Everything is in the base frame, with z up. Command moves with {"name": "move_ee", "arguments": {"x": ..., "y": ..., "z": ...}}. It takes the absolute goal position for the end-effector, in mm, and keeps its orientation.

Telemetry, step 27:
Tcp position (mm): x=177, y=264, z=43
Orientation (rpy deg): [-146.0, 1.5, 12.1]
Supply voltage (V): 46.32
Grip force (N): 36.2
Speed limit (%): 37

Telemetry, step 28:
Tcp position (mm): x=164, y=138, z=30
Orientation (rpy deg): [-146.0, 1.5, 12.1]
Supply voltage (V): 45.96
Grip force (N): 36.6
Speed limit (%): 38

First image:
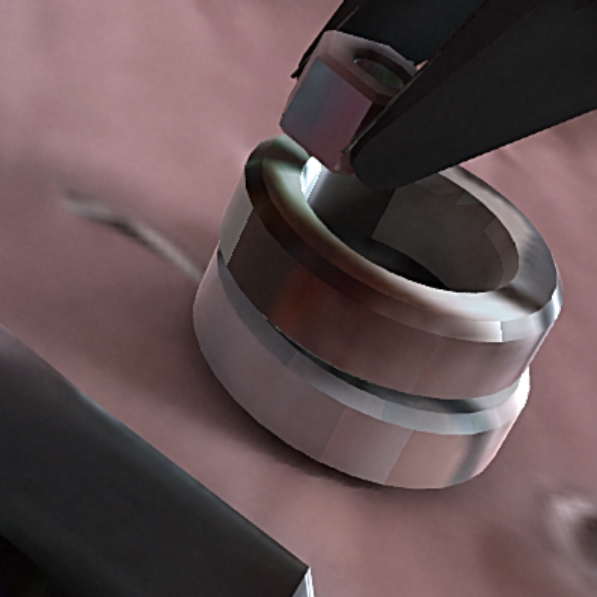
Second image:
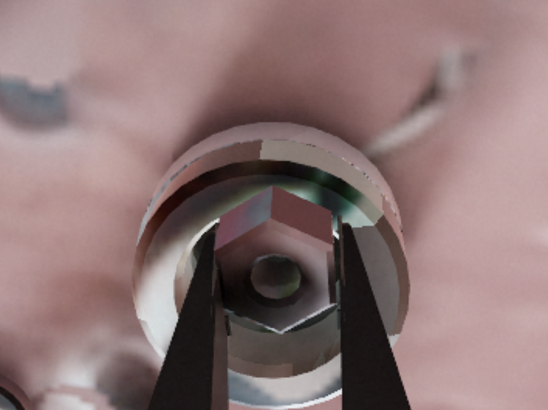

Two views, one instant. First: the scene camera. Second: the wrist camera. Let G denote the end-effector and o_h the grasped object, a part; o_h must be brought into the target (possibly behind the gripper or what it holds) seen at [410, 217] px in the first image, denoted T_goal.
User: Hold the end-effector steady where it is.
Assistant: {"name": "move_ee", "arguments": {"x": 164, "y": 138, "z": 30}}
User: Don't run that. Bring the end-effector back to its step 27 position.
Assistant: {"name": "move_ee", "arguments": {"x": 177, "y": 264, "z": 43}}
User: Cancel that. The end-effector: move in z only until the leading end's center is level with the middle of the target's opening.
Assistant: {"name": "move_ee", "arguments": {"x": 164, "y": 138, "z": 24}}
